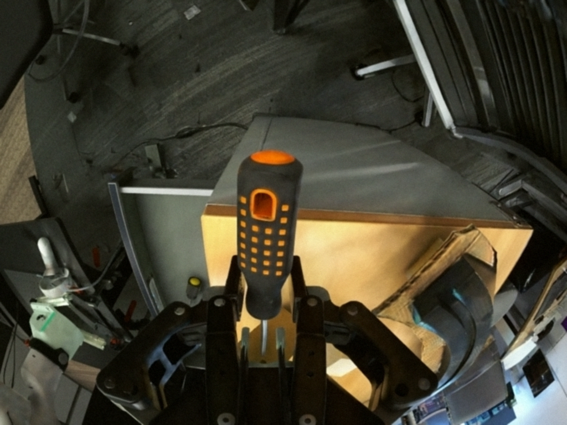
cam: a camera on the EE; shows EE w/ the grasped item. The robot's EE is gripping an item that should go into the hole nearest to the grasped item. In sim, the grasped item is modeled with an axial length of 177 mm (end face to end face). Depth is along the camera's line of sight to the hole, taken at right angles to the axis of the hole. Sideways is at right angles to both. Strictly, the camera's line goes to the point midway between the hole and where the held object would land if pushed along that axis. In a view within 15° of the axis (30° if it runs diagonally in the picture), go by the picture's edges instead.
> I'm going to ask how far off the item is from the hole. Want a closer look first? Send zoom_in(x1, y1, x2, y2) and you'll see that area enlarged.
zoom_in(210, 300, 310, 400)
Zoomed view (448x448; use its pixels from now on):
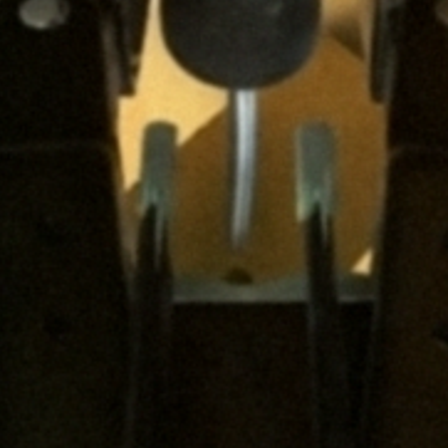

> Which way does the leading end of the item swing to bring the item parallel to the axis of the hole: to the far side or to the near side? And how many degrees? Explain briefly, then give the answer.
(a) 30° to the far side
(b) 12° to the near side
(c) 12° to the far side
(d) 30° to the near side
Leading end at (234, 251)
50 mm back along its center line: (239, 118)
If it were straight, that would be at (343, 130)
The difference has a component of 45.8 px to the near side
At about 4.46 px/mm, that's 45.8 / 4.46 = 10.3 mm
Its back end leans asin(10.3 / 50) = 12° that way, so its leading end points to the far side
Final answer: b

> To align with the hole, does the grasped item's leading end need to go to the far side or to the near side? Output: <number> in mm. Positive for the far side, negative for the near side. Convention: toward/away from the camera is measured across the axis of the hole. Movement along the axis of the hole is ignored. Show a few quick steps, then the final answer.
Leading end at (234, 251), hole at (238, 281)
Gap along the axis ≈ 2.1 mm
Pushed straight in, it lands at (231, 255)
Its miss has a component of 14.7 px to the far side
Scale that way ≈ 4.04 px/mm
Offset = 14.7 / 4.04 = 3.6 mm
Final answer: -3.6

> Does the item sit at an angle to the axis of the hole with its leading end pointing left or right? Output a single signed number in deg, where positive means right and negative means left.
16
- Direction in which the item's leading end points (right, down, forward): [-0.08, 0.87, 0.48]
